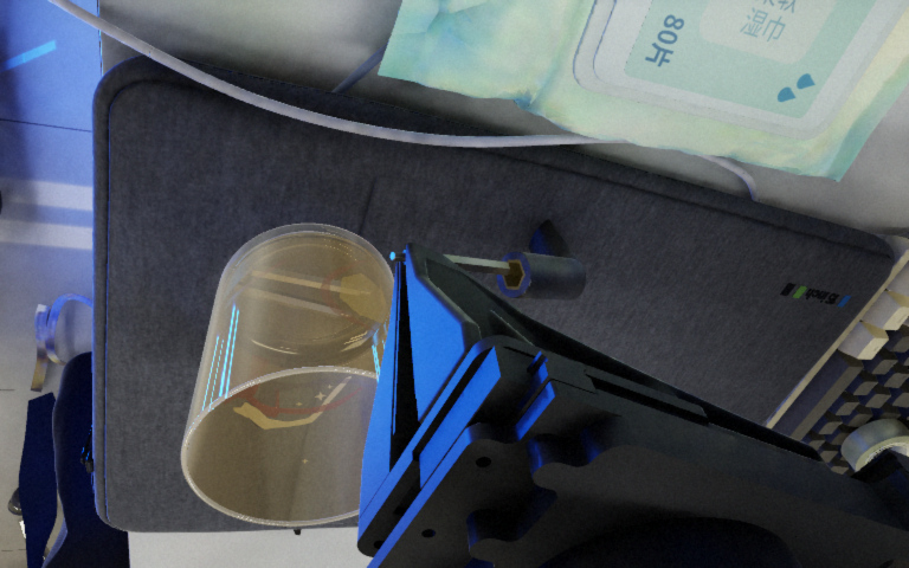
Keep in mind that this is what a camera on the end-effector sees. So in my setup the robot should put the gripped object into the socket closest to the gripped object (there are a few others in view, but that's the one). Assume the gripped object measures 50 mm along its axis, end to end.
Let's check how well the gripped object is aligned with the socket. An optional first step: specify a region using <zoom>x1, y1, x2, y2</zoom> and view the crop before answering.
<zoom>430, 190, 550, 310</zoom>
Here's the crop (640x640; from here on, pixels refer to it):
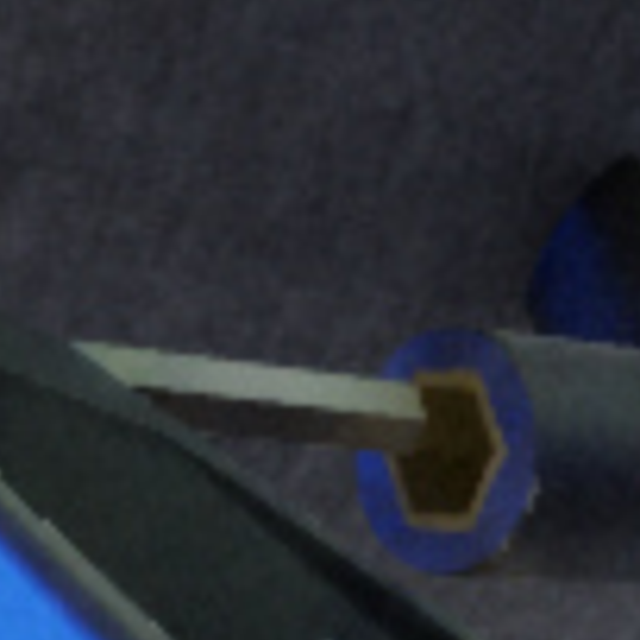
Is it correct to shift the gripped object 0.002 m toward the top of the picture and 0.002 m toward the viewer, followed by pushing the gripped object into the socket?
No. That move goes the wrong way. Move the gripped object 0.002 m toward the bottom of the picture and 0.002 m toward the viewer. Then guide it straight in.
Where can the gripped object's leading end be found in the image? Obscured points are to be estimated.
(399, 419)
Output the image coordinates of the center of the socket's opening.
(442, 450)
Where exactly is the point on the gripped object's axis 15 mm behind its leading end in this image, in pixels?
(239, 400)
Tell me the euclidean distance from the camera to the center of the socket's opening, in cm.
20.5 cm
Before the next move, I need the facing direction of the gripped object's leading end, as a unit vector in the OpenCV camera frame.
[0.76, 0.06, 0.65]
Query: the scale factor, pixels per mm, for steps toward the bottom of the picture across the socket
14.6
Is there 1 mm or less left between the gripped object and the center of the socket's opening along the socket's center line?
No
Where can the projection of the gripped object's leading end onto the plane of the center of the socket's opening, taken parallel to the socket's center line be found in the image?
(429, 422)
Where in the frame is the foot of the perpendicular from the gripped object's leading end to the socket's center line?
(412, 447)
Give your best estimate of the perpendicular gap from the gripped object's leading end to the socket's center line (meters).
0.002
